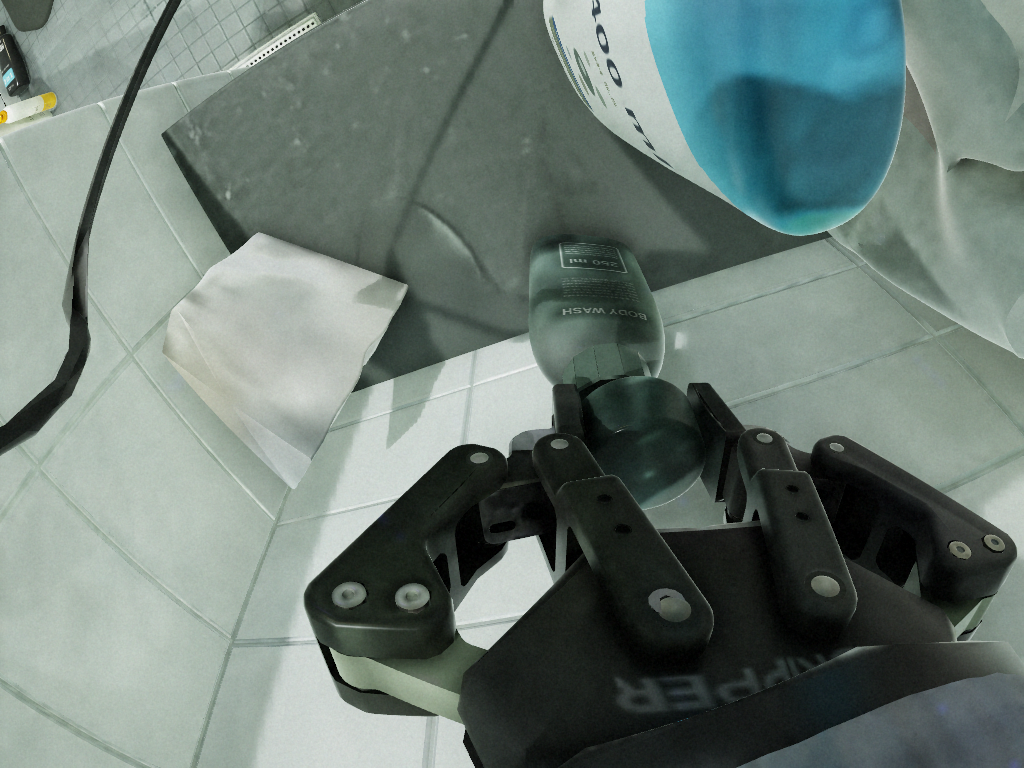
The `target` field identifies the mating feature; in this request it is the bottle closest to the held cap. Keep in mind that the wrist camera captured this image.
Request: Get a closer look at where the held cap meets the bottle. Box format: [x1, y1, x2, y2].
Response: [510, 290, 750, 530]
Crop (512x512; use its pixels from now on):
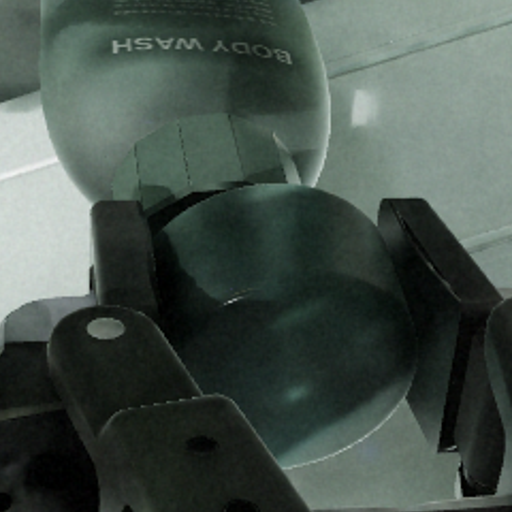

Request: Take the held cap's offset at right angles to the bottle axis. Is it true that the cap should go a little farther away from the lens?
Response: Yes

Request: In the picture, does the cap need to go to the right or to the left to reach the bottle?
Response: It needs to go to the left.

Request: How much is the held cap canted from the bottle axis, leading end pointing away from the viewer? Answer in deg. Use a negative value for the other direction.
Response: 1
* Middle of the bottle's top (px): (218, 263)
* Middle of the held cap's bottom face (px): (261, 276)
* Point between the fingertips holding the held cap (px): (254, 255)
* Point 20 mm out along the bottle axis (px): (235, 348)
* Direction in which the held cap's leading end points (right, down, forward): [0.02, -0.57, 0.82]
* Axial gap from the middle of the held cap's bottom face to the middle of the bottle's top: 14.4 mm
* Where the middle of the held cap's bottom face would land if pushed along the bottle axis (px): (246, 217)
